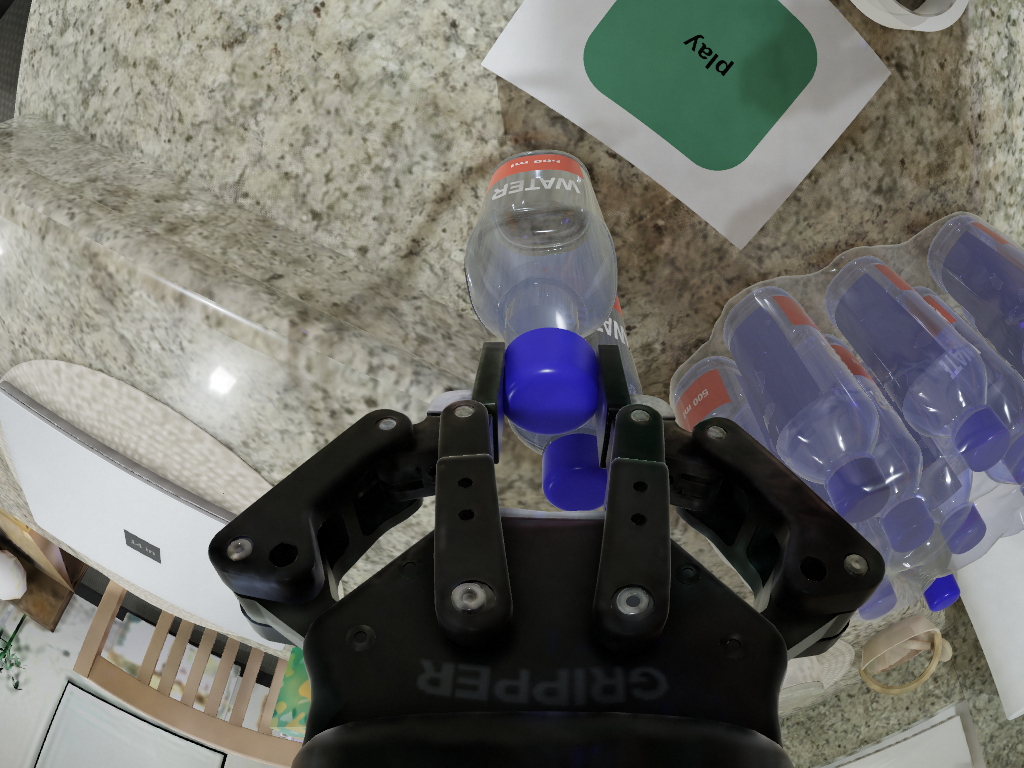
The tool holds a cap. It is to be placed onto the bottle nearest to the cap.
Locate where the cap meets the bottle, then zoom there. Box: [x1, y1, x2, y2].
[460, 230, 630, 400]
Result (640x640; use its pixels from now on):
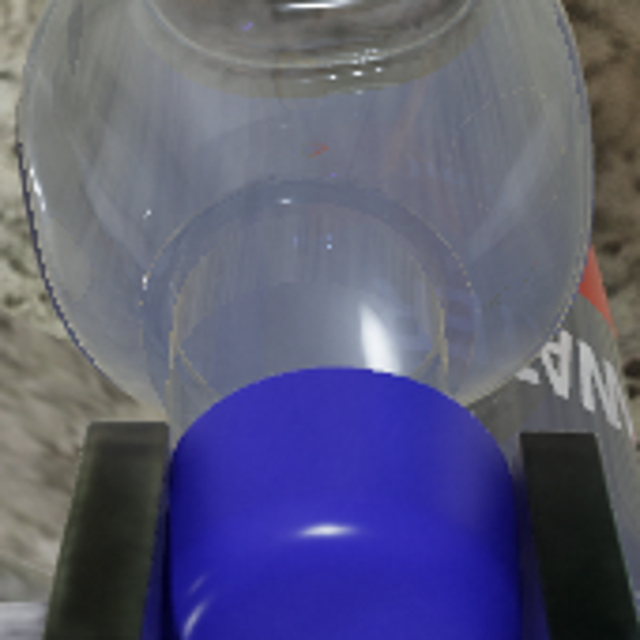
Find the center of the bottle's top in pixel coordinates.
(307, 409)
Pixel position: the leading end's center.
(337, 505)
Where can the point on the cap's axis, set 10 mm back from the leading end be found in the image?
(337, 585)
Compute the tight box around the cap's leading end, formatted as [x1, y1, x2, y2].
[160, 364, 514, 631]
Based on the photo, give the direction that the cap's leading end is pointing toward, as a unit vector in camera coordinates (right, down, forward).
[0.05, -0.69, 0.73]
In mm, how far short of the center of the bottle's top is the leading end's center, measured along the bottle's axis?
6.5 mm
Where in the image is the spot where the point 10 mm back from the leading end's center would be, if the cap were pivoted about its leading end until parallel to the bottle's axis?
(338, 574)
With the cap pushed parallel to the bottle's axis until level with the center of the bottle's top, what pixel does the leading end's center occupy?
(336, 464)
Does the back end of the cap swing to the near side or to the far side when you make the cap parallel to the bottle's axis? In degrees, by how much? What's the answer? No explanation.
6 degrees to the near side
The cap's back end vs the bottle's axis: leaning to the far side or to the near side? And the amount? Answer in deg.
6 degrees to the far side
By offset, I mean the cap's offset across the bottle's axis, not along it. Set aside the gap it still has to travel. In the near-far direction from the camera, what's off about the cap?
It's too far from the camera.
